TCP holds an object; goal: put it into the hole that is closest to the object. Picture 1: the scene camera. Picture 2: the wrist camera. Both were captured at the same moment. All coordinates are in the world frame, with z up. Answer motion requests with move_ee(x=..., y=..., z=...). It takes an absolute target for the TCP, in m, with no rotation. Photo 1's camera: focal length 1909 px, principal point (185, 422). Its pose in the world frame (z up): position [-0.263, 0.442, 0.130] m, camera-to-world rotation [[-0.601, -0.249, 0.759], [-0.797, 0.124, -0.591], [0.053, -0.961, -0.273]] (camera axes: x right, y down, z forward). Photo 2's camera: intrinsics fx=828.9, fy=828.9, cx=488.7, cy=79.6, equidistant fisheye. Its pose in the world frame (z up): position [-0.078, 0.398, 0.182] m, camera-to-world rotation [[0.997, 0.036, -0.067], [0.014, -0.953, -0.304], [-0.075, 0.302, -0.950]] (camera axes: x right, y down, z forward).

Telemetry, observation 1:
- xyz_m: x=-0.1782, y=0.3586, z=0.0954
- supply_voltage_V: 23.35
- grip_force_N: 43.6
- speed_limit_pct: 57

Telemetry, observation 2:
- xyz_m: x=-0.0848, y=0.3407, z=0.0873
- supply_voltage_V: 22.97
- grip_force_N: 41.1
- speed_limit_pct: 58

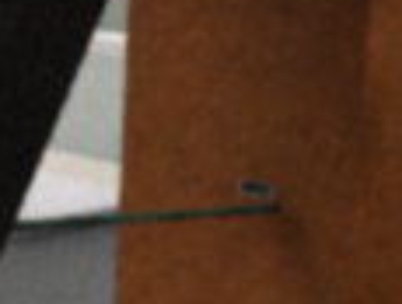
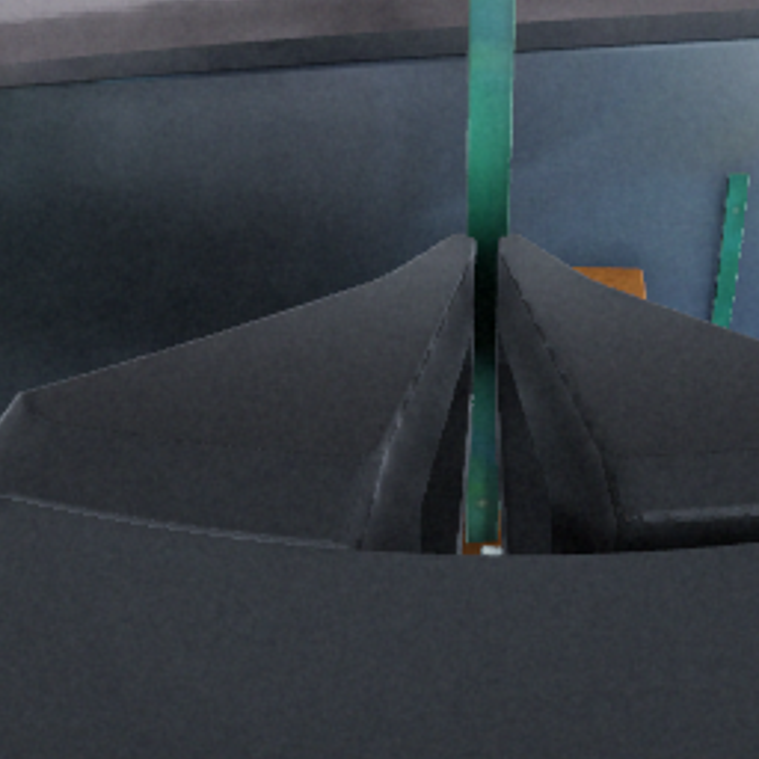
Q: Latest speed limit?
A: 58%
